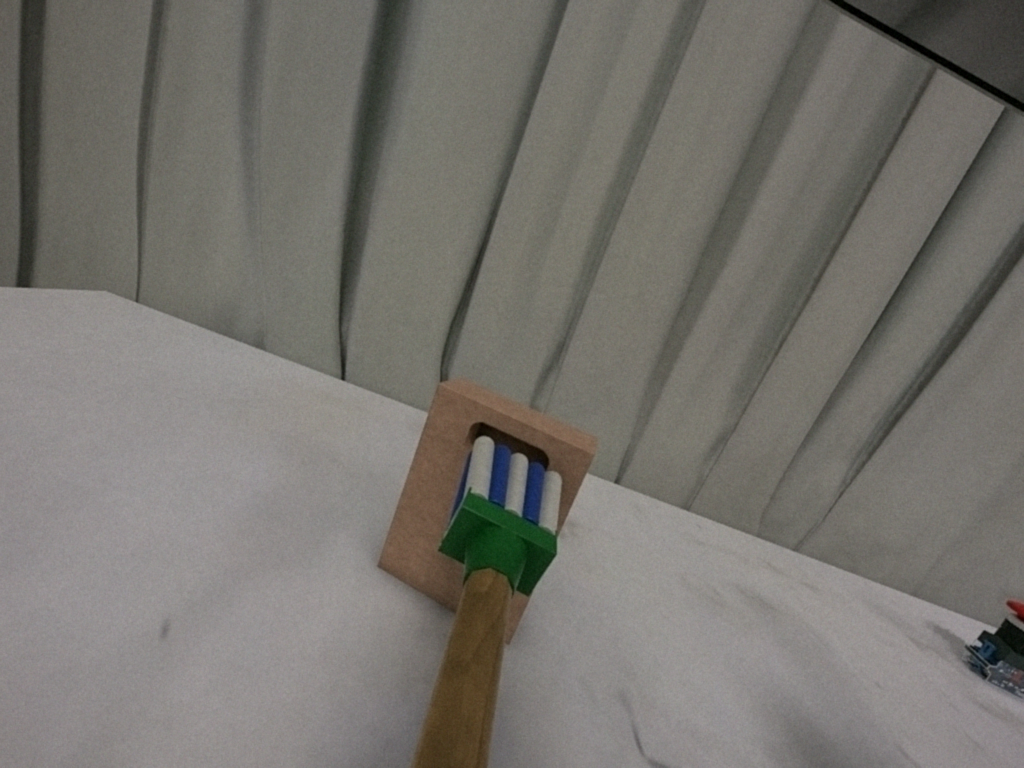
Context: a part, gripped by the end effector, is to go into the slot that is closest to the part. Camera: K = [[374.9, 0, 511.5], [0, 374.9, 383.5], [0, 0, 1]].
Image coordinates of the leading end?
(514, 468)
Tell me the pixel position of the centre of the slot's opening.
(505, 452)
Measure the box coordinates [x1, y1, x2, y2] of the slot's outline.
[464, 422, 549, 484]
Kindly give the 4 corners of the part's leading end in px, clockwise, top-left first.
(479, 431), (565, 476), (548, 503), (464, 460)
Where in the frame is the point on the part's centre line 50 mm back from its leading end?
(497, 545)
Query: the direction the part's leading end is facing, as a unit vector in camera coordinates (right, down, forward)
[0.11, -0.27, 0.96]
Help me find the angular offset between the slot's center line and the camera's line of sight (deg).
24 degrees
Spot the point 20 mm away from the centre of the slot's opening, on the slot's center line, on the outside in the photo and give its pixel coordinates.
(492, 465)
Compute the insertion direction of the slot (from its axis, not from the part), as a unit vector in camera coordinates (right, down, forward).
[0.27, -0.11, 0.96]
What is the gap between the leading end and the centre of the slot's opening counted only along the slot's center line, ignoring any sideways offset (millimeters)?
19 mm
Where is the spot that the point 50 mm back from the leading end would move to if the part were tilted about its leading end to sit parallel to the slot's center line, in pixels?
(472, 520)
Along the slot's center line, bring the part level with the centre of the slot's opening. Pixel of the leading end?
(525, 455)
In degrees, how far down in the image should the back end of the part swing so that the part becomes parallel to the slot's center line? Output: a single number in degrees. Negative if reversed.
-9
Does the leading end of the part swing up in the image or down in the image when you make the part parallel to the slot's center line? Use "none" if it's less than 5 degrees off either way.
down
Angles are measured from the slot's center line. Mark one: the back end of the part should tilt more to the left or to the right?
left
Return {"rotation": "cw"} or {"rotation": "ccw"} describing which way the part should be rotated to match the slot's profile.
{"rotation": "ccw"}
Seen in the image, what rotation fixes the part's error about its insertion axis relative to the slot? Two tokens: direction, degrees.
anticlockwise 7
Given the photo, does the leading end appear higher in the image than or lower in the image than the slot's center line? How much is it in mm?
0 mm
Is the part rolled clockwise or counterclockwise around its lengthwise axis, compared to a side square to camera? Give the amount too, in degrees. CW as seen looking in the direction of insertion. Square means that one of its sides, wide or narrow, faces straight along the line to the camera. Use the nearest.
clockwise, 16 degrees
